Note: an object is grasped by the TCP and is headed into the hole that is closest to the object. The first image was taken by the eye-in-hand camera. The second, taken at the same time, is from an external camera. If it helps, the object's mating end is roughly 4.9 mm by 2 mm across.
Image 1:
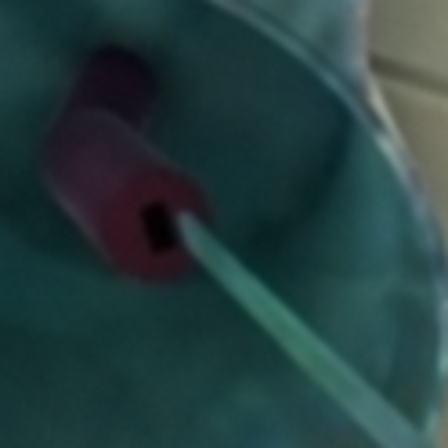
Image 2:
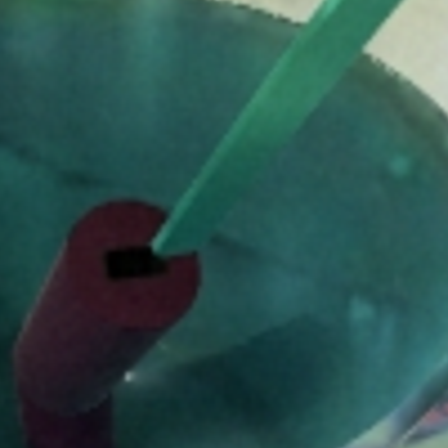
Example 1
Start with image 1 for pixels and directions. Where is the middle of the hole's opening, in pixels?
(158, 227)
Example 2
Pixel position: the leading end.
(187, 229)
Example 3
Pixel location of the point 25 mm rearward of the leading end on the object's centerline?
(263, 298)
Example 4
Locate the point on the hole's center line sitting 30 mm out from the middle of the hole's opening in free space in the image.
(240, 309)
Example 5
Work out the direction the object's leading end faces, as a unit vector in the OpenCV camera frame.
[-0.31, -0.07, 0.95]
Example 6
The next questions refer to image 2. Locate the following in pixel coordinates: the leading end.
(174, 248)
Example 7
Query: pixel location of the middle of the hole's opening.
(135, 262)
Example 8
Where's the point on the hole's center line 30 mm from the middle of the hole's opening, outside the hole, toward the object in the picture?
(256, 94)
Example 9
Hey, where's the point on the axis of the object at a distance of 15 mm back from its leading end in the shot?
(237, 170)
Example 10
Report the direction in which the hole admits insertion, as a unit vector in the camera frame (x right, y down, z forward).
[-0.46, 0.52, 0.72]
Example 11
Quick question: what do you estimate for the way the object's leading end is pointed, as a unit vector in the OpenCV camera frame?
[-0.46, 0.51, 0.73]
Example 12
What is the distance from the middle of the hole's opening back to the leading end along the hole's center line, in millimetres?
7.3
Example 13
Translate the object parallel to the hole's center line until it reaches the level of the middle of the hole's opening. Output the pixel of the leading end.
(151, 278)
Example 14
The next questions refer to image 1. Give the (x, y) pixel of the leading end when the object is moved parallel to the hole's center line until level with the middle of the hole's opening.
(169, 212)
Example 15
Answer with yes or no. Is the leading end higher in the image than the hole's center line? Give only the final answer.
yes
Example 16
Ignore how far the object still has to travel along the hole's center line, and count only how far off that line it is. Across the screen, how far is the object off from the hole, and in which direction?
1.3 mm to the right
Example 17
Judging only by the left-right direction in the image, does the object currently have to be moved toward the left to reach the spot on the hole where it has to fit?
Yes
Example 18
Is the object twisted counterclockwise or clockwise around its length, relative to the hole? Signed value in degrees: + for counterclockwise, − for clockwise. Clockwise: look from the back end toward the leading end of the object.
3
